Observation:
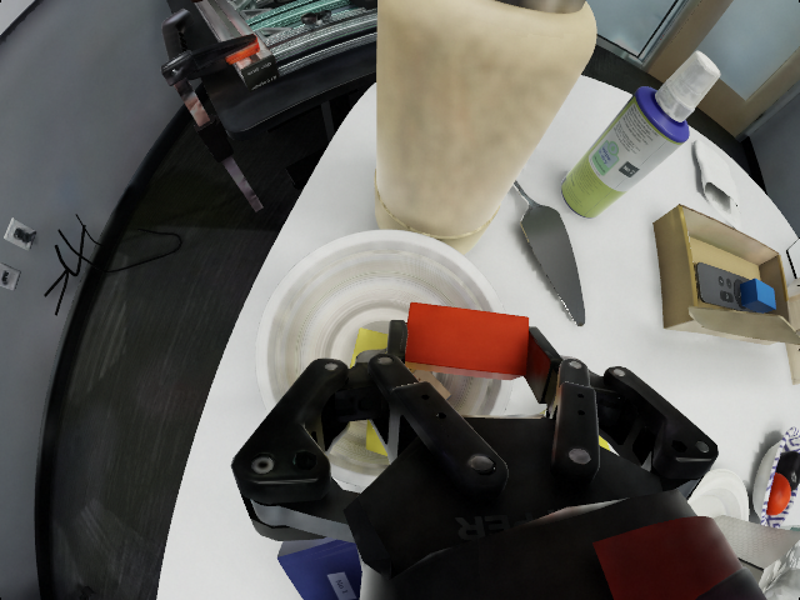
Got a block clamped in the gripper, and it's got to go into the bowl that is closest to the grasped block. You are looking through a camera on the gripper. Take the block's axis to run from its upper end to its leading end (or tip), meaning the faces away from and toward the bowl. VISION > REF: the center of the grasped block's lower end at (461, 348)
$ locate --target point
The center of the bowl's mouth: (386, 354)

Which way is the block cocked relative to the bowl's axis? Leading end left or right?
Right
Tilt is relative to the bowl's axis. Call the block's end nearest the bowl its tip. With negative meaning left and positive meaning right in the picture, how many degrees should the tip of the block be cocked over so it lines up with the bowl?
-5°
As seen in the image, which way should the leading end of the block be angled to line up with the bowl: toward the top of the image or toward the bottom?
top
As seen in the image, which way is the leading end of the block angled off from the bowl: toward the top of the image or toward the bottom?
bottom
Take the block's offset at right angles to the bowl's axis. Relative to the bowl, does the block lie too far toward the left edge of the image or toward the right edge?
It lies too far toward the right edge.
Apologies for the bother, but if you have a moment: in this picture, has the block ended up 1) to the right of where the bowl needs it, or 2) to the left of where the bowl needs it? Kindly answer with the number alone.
1
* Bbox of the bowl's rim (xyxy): [268, 241, 503, 475]
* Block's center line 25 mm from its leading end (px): (468, 338)
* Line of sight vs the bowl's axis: 5°
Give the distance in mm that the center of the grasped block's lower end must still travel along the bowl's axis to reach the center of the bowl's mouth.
Hard to tell from nearly end-on: about 5 to 25 mm. A look from the side would settle it.
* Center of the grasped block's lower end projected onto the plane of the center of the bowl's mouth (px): (455, 351)
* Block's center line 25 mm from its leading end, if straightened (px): (473, 343)
